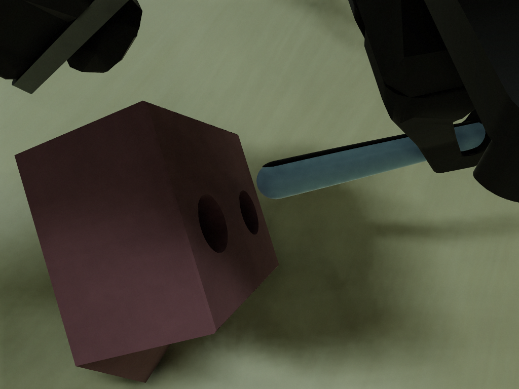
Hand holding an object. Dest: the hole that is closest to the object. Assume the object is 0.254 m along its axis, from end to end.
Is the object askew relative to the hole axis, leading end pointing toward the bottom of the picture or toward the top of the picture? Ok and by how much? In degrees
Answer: up, 6°
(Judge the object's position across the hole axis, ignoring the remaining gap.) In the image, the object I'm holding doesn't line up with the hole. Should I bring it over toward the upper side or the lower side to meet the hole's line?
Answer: lower
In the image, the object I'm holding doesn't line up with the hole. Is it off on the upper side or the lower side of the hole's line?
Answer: upper
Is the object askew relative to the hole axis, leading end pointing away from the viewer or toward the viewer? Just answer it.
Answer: toward
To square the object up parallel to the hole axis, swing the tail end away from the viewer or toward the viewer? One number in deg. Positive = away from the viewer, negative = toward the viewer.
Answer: -6
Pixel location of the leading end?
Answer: (257, 184)
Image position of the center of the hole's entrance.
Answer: (249, 212)
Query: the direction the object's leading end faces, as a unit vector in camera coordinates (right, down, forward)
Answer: [-0.97, 0.20, 0.16]
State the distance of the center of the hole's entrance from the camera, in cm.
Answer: 13.6 cm
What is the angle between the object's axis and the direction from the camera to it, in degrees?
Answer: 81°
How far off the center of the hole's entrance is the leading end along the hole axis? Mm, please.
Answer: 5.7 mm
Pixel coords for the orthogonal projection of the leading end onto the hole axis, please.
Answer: (264, 207)
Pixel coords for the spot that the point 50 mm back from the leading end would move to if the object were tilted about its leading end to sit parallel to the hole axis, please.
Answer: (403, 136)
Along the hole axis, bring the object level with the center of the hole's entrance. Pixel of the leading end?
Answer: (242, 189)
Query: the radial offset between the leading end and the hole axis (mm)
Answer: 8.3 mm
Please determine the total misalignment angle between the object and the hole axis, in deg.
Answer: 8°
